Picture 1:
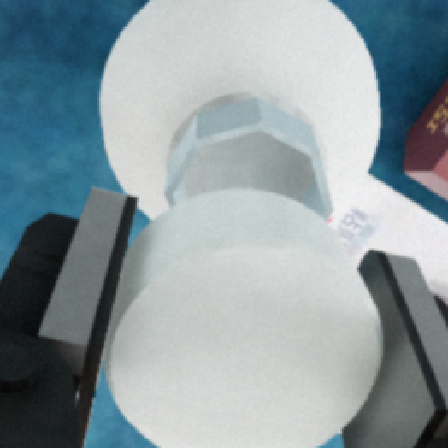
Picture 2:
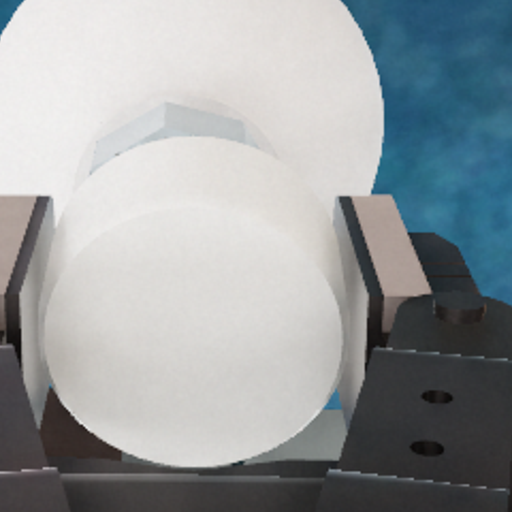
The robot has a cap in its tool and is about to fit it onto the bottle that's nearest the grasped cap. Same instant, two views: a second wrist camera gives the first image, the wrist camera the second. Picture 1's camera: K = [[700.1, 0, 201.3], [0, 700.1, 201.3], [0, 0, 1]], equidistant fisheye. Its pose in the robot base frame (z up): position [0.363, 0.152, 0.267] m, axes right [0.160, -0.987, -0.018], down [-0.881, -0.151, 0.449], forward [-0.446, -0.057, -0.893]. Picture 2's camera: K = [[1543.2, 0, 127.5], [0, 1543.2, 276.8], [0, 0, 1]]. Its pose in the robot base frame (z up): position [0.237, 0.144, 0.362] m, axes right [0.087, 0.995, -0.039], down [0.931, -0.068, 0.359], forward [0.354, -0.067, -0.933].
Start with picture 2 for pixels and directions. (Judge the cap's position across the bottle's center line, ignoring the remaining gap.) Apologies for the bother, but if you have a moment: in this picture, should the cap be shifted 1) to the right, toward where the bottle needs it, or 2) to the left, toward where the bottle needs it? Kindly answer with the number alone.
2
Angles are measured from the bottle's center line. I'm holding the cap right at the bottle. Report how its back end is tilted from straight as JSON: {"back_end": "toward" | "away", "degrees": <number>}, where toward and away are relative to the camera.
{"back_end": "away", "degrees": 6}
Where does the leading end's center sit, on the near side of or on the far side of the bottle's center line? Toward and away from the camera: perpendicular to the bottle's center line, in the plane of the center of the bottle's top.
Near side
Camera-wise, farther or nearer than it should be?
Nearer
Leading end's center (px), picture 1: (236, 303)
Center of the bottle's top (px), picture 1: (249, 202)
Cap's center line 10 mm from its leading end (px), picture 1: (241, 339)
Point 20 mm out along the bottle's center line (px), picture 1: (255, 261)
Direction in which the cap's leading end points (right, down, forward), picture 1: [-0.03, -0.35, 0.93]
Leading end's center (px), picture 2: (194, 271)
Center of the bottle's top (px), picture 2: (179, 230)
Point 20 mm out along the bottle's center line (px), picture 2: (178, 282)
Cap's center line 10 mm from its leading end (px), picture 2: (193, 310)
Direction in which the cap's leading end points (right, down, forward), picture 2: [0.06, -0.46, 0.89]
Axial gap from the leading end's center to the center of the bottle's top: 26.5 mm
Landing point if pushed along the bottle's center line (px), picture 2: (194, 204)
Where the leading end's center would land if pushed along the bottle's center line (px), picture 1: (232, 219)
